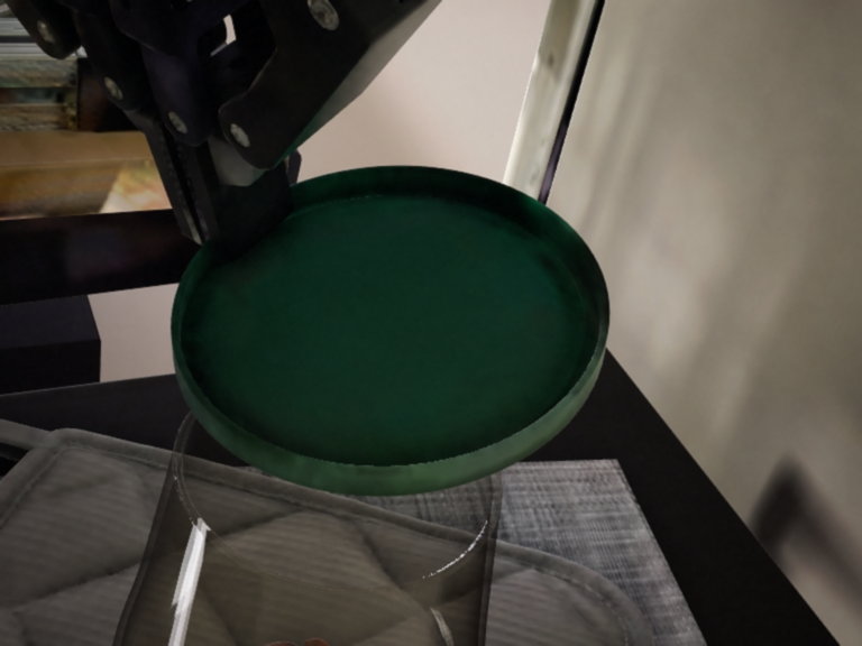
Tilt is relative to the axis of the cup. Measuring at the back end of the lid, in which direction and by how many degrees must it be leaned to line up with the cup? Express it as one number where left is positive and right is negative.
-9°
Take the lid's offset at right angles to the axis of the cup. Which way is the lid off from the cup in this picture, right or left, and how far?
Right, 4.4 mm
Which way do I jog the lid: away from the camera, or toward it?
toward
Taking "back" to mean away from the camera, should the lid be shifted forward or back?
forward
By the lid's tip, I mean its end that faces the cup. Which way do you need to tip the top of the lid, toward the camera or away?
away
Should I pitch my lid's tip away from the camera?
No.
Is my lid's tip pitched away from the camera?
Yes.
